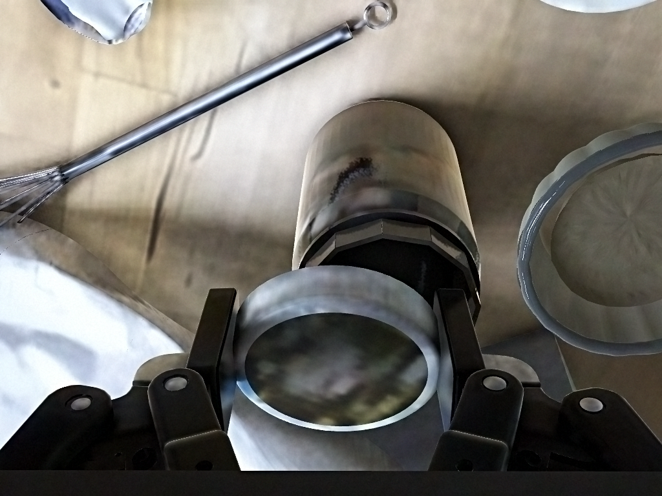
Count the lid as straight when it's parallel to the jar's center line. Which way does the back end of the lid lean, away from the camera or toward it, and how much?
Away from the camera, 12.4 degrees.

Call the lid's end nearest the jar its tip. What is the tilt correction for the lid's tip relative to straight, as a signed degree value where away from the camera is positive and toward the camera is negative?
+12.4°

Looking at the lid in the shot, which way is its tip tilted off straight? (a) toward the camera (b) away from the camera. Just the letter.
a

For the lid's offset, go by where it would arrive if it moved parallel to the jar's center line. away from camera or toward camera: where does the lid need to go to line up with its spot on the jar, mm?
toward camera, 3.3 mm

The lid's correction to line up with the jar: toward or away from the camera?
Toward

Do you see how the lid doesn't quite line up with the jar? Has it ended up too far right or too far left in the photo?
It's ended up too far left.

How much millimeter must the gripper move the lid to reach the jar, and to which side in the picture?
13.7 mm to the right

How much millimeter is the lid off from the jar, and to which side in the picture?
13.7 mm to the left
